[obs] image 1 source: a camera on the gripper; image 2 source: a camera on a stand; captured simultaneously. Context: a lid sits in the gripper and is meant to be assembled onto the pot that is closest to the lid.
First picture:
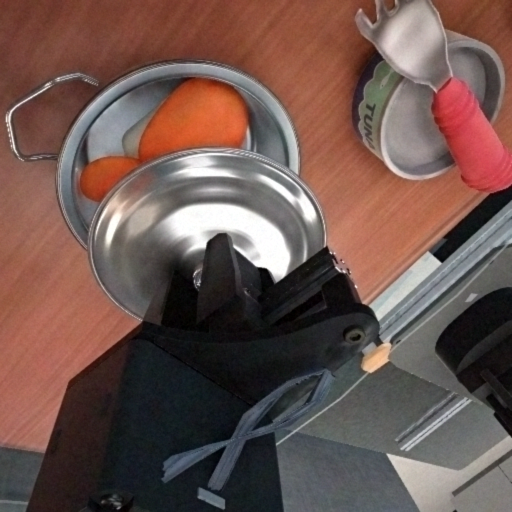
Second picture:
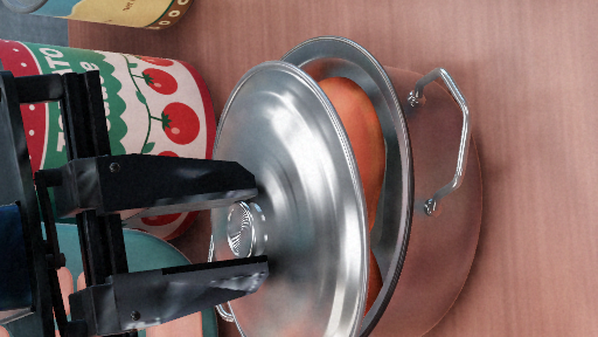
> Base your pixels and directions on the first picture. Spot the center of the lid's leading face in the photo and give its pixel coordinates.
(211, 251)
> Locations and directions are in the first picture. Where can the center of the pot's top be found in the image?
(189, 187)
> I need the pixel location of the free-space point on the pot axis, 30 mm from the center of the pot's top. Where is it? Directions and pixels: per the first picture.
(207, 228)
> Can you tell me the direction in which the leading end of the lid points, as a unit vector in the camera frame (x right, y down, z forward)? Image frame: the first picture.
[-0.14, -0.63, 0.76]
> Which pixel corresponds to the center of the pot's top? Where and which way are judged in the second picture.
(312, 201)
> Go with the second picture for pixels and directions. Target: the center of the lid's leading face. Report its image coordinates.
(292, 224)
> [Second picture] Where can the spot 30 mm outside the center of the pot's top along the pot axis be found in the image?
(226, 193)
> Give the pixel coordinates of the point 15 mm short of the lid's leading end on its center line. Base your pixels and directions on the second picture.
(245, 230)
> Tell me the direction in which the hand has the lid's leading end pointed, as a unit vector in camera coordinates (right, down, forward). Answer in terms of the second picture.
[0.88, -0.09, 0.47]
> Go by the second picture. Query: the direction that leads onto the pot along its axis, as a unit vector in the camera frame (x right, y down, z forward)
[0.83, 0.08, 0.55]
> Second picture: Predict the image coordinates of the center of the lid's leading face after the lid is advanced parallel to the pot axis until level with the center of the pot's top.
(345, 229)
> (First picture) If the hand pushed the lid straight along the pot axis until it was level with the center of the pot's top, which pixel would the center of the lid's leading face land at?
(200, 226)
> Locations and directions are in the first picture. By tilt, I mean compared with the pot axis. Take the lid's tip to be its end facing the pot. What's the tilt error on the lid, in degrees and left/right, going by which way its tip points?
11° right
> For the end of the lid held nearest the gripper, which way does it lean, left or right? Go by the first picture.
left
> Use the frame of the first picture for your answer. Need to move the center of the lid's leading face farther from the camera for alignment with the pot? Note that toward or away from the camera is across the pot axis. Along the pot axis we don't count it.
No
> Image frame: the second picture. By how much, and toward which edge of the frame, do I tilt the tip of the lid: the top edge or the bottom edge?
10° toward the bottom edge
